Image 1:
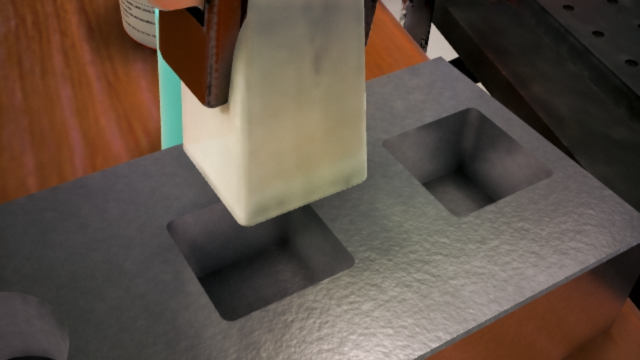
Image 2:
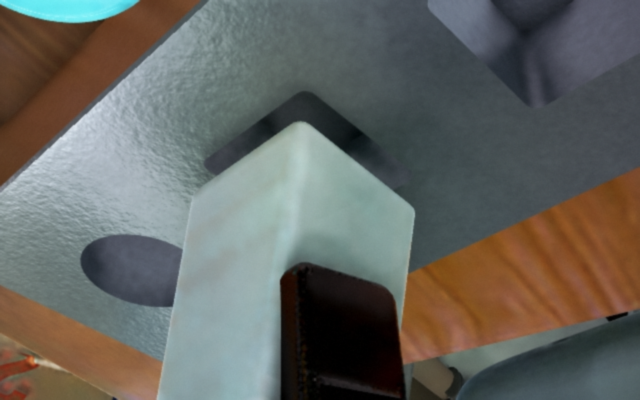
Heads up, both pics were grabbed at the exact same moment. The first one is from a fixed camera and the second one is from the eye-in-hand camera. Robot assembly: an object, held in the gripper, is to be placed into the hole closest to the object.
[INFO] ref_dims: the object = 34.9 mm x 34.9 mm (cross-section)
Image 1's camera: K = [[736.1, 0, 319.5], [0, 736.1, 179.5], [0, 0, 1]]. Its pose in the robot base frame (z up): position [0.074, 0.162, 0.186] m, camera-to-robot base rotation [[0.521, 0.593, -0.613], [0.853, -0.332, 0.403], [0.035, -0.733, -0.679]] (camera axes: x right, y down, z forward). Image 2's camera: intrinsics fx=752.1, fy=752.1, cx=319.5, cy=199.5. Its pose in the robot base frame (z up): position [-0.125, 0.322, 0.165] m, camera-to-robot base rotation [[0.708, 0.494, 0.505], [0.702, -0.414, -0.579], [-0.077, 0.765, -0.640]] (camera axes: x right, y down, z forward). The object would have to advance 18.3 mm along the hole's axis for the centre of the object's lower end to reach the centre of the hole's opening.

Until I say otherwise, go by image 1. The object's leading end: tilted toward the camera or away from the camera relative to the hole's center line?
Toward
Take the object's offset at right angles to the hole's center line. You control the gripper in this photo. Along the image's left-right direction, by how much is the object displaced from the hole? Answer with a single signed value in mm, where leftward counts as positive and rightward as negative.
-4.0 mm
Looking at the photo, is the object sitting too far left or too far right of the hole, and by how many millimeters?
Too far right, 4.0 mm
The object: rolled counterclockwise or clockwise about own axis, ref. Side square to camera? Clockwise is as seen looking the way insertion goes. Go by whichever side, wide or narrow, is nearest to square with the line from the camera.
Counterclockwise
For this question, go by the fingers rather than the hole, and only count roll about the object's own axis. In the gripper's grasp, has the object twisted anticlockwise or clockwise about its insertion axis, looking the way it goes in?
Clockwise
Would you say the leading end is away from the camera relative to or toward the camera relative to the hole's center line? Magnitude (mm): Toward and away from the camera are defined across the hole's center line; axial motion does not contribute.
Away, 9.8 mm
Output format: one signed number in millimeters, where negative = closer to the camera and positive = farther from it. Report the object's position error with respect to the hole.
9.8
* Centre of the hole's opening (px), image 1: [259, 243]
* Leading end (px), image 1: [273, 164]
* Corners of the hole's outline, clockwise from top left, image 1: [163, 223], [286, 176], [359, 264], [225, 324]
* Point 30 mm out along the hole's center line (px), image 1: [256, 155]
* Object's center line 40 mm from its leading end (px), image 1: [269, 21]
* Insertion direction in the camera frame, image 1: [-0.04, 0.73, 0.68]
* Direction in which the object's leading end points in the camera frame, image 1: [-0.02, 0.76, 0.65]
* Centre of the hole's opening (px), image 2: [307, 170]
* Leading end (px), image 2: [303, 200]
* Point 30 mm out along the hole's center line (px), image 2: [295, 274]
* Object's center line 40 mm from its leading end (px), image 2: [278, 368]
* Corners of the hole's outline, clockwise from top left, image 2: [198, 164], [305, 86], [417, 176], [309, 236]
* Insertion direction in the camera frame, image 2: [0.08, -0.76, 0.64]
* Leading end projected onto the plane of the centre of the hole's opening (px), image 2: [310, 139]
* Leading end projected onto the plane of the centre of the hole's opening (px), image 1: [273, 215]
